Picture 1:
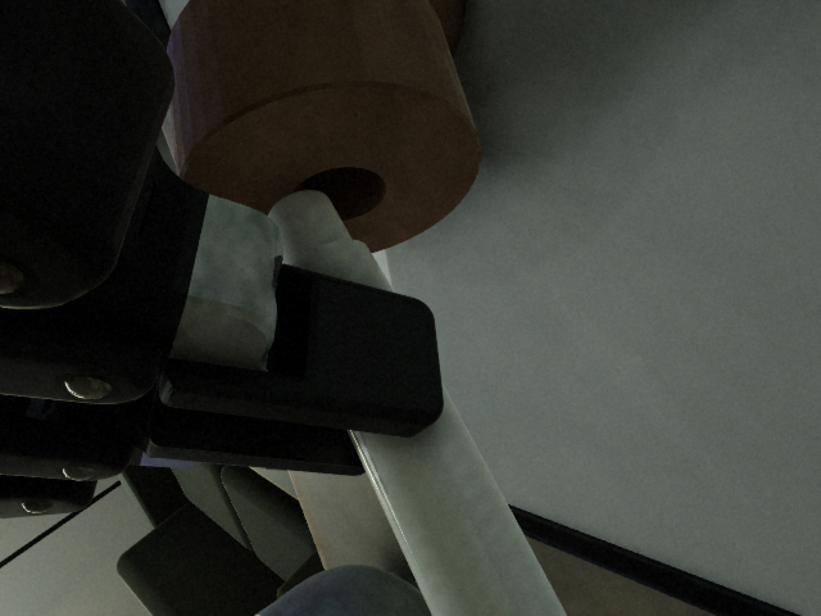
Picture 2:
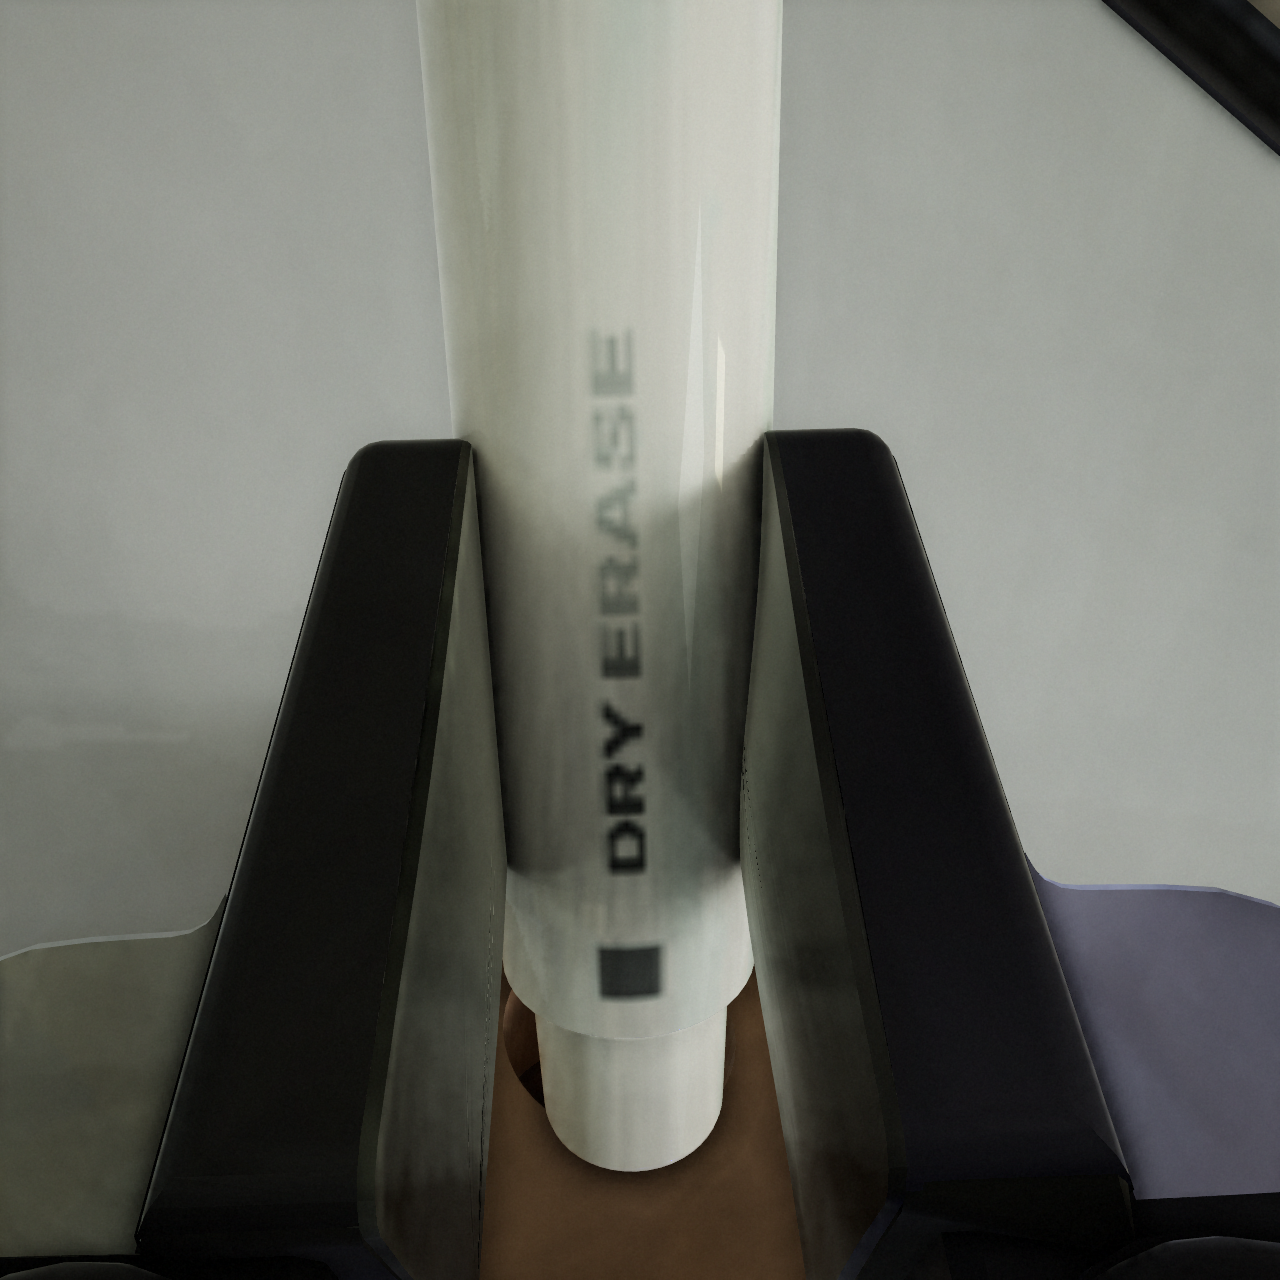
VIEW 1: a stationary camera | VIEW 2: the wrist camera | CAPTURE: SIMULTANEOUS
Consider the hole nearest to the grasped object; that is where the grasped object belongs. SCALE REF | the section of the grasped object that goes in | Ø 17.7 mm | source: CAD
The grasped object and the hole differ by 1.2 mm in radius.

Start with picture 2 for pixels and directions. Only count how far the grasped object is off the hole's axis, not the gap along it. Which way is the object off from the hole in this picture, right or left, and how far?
Right, 2 mm

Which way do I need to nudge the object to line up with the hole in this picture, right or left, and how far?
Left, 2 mm

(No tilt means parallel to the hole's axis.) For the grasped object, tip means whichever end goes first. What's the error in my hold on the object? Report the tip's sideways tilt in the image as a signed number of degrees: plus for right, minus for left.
10°

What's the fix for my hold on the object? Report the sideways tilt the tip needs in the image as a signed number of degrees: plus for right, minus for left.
-10°

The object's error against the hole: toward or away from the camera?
Toward

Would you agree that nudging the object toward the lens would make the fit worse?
Yes

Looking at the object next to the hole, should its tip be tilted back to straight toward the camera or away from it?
Its tip should be tilted back away from the camera.

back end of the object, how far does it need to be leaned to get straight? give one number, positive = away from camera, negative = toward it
-9°
